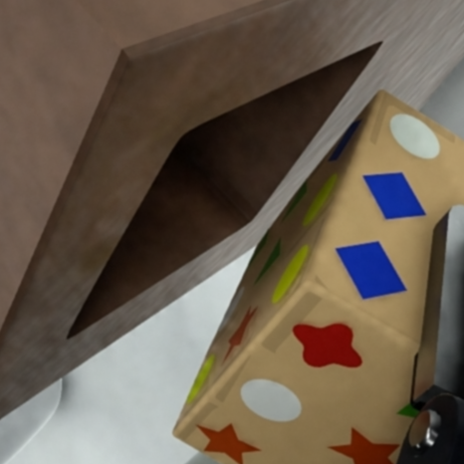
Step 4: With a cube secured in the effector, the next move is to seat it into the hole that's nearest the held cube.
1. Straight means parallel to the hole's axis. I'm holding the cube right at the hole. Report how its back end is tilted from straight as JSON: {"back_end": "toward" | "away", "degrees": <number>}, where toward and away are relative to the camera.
{"back_end": "away", "degrees": 16}

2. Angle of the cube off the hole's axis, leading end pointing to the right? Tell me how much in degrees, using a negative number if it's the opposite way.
-15

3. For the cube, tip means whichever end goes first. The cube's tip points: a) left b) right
a

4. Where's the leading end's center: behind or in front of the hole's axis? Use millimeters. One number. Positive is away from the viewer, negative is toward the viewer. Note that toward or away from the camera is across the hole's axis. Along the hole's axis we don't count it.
-0.5

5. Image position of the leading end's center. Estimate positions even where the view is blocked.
[270, 258]

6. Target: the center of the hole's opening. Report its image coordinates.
[224, 190]

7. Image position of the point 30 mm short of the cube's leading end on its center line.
[407, 341]

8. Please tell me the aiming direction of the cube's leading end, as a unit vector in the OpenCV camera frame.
[-0.85, -0.52, -0.11]

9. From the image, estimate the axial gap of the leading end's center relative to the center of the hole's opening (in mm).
15.3 mm

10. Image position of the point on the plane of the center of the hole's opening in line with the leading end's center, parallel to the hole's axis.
[214, 198]
